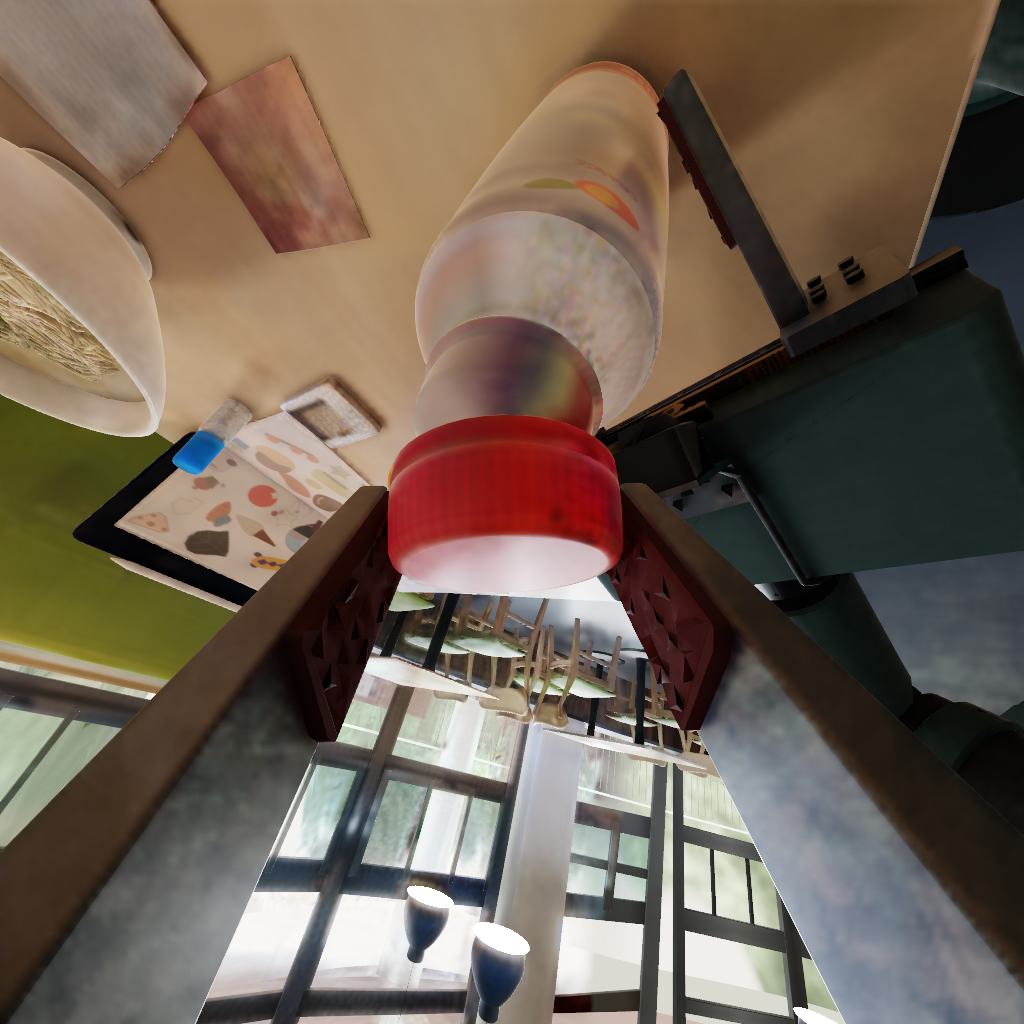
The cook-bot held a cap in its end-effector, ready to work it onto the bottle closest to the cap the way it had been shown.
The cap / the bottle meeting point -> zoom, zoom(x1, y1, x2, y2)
zoom(320, 240, 730, 650)
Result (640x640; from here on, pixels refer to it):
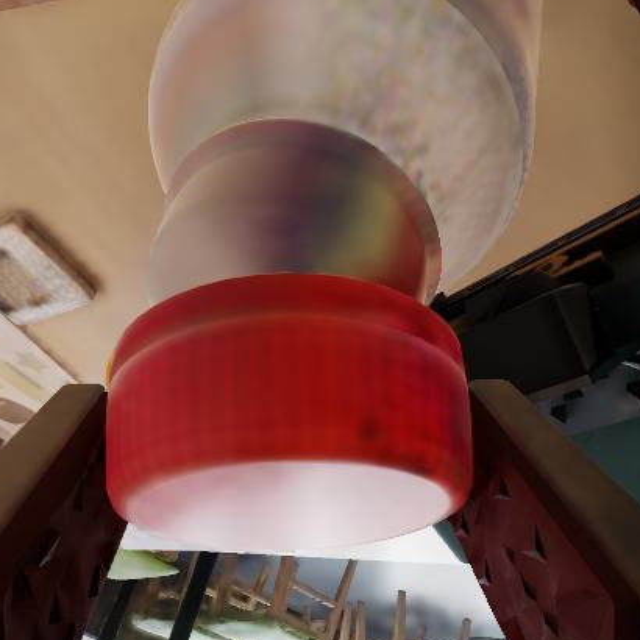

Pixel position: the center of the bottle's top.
[276, 323]

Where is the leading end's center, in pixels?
[288, 379]

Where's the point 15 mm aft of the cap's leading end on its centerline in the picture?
[291, 497]

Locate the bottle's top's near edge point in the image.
[308, 214]

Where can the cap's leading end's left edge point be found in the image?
[112, 366]

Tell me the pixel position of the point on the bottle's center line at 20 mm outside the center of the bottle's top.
[232, 453]

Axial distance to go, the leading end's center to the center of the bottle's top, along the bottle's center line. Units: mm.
8.4 mm

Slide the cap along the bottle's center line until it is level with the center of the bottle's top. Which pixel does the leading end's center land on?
[303, 328]

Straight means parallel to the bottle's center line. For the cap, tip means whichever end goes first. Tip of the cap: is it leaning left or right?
Left.

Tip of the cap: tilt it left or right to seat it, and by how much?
Right by 16°

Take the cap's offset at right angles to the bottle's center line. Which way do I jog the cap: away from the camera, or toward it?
away

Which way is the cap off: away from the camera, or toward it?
toward

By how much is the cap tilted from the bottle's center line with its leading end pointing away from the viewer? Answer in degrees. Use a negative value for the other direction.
-5

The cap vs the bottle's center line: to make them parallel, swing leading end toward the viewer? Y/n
no

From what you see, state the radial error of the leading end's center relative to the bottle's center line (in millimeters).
3.7 mm
